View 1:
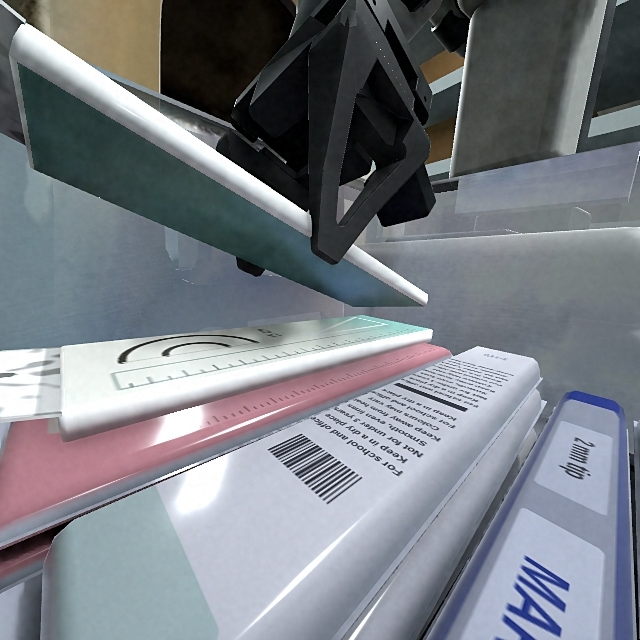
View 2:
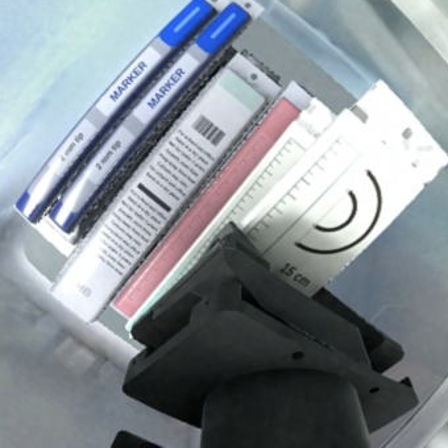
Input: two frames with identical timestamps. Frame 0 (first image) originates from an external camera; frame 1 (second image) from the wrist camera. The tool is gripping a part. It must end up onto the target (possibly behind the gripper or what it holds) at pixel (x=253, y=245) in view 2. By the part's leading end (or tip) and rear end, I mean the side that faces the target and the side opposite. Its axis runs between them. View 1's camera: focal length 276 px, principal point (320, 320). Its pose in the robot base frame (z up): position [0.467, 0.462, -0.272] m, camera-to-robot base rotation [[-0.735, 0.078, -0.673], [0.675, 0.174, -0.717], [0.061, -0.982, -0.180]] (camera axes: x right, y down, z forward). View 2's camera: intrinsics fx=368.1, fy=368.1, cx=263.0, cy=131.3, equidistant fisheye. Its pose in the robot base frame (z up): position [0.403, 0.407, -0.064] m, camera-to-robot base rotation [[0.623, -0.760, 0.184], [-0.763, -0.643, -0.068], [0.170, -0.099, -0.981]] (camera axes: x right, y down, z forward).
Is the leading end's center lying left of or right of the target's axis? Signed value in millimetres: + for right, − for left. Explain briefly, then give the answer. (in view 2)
Leading end at (265, 268), target at (253, 245)
Gap along the axis ≈ 40.8 mm
Pushed straight on, it lands at (254, 252)
Its miss has a component of 1.0 px right
Scale that way ≈ 1.46 px/mm
Offset = 1.0 / 1.46 = 0.7 mm
So: 0.7

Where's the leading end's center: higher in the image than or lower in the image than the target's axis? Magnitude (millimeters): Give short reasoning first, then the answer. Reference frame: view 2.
Leading end at (265, 268), target at (253, 245)
Gap along the axis ≈ 40.8 mm
Pushed straight on, it lands at (254, 252)
Its miss has a component of 7.2 px down in the image
Scale that way ≈ 1.42 px/mm
Offset = 7.2 / 1.42 = 5.1 mm
So: lower, 5.1 mm

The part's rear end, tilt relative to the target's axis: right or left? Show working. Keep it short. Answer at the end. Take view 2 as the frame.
Leading end at (265, 268)
10 mm back along its center line: (266, 278)
If it were straight, that would be at (268, 273)
The difference has a component of 1.5 px left
At about 1.81 px/mm, that's 1.5 / 1.81 = 0.8 mm
Its rear end leans asin(0.8 / 10) = 5° that way, so its leading end points right
So: left

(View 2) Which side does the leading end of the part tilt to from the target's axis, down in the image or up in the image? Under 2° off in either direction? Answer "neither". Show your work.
Leading end at (265, 268)
10 mm back along its center line: (266, 278)
If it were straight, that would be at (268, 273)
The difference has a component of 5.6 px down in the image
At about 1.71 px/mm, that's 5.6 / 1.71 = 3.3 mm
Its rear end leans asin(3.3 / 10) = 19° that way, so its leading end points up in the image
So: up
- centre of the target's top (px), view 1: (282, 337)
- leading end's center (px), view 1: (286, 258)
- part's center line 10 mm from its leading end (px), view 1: (290, 240)
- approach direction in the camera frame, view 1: [-0.06, 0.98, 0.18]
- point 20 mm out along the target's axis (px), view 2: (258, 252)
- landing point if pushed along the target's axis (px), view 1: (283, 335)

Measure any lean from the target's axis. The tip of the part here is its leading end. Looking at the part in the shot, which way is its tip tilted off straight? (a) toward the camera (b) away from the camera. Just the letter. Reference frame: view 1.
a

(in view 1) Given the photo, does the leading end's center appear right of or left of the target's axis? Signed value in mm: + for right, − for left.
0.6
